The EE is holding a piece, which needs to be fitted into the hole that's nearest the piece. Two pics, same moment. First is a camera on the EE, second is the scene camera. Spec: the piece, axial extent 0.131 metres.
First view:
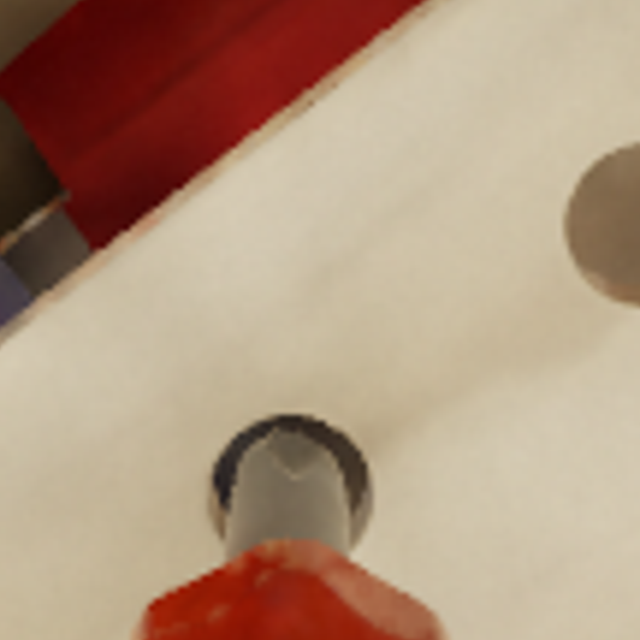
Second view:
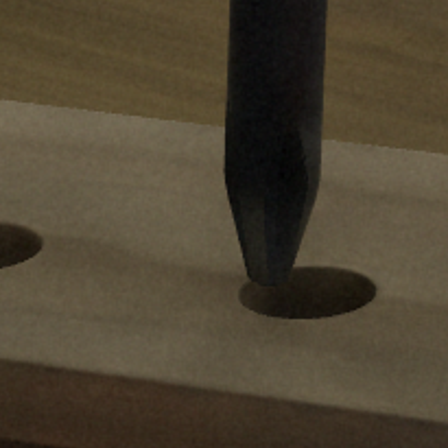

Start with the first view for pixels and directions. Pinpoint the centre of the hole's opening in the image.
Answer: (291, 496)
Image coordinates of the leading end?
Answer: (286, 450)
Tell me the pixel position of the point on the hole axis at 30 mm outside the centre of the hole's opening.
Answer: (294, 599)
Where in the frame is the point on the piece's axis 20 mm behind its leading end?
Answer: (287, 533)
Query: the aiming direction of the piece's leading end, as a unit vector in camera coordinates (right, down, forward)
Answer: [-0.01, -0.13, 0.99]
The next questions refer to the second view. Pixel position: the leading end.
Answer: (268, 281)
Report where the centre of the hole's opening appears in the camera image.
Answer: (307, 291)
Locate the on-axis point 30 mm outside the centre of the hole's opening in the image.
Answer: (295, 28)
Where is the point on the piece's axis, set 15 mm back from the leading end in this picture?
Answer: (272, 149)
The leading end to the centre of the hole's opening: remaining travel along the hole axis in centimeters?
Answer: 0.24 cm
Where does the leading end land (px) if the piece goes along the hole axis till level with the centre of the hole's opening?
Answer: (269, 302)
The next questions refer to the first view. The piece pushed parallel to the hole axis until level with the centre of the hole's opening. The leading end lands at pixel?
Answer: (286, 443)
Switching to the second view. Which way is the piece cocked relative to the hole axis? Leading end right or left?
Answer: left
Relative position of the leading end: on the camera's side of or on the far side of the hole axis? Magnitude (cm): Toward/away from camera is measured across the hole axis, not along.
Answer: 0.25 cm to the camera's side
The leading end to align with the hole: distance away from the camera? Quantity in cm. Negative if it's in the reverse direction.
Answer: 0.25
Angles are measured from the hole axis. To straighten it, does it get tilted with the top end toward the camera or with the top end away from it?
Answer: Top toward
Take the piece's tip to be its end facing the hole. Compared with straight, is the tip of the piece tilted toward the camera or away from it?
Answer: The tip is tilted 2° toward the camera.
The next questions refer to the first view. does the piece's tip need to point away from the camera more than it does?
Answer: yes
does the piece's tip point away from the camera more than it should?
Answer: no
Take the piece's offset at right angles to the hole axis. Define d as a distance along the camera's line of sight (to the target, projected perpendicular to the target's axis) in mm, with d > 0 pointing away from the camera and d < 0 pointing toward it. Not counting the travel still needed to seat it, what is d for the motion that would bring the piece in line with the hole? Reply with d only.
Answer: 4.8
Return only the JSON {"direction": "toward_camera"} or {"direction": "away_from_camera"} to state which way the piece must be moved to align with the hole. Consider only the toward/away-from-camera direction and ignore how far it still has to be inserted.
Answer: {"direction": "away_from_camera"}
